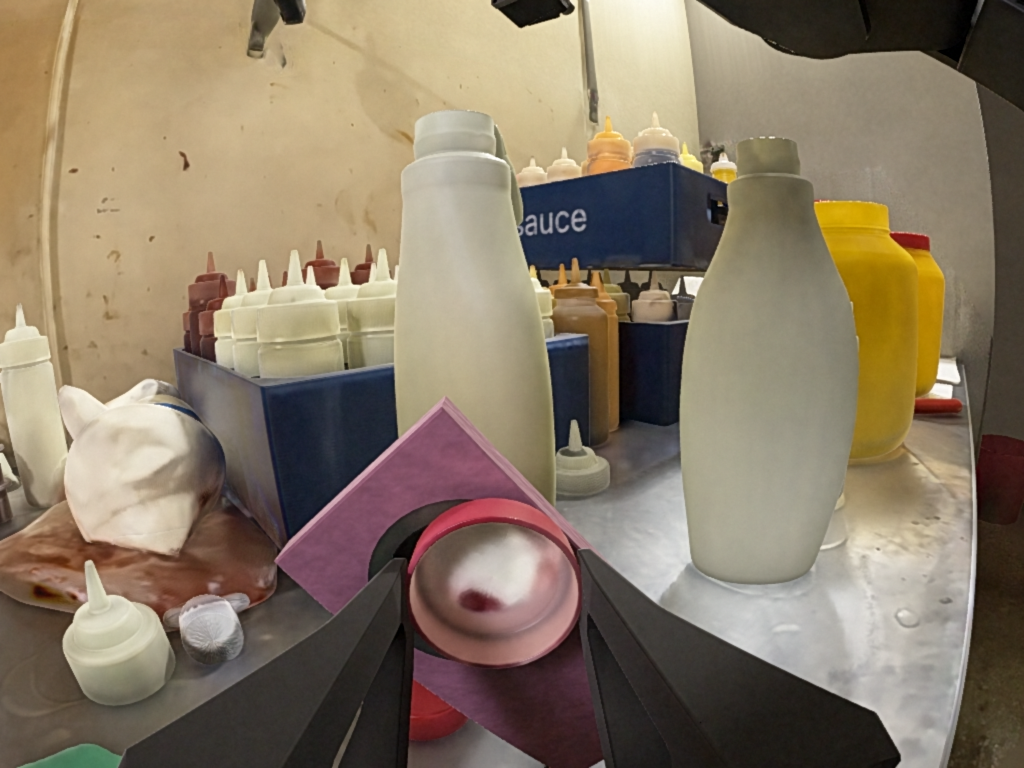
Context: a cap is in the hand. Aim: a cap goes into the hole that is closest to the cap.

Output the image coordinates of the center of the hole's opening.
(466, 588)
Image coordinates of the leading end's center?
(493, 569)
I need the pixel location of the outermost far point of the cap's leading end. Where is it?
(491, 633)
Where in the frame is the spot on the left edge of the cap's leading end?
(414, 566)
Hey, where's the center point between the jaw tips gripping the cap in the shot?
(493, 575)
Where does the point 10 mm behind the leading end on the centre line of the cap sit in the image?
(493, 590)
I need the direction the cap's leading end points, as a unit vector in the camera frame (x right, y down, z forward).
[-0.05, -0.11, 0.99]
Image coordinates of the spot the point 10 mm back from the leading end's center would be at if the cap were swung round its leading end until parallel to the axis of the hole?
(493, 592)
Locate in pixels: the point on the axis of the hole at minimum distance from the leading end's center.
(465, 596)
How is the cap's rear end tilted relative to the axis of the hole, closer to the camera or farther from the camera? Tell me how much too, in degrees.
Closer, 4°
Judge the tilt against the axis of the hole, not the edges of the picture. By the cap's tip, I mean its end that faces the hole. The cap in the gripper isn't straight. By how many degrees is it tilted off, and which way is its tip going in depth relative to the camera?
4°, tip away from the camera
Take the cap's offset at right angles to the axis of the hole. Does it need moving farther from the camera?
Yes.
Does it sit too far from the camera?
No.
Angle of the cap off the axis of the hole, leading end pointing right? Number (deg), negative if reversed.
0
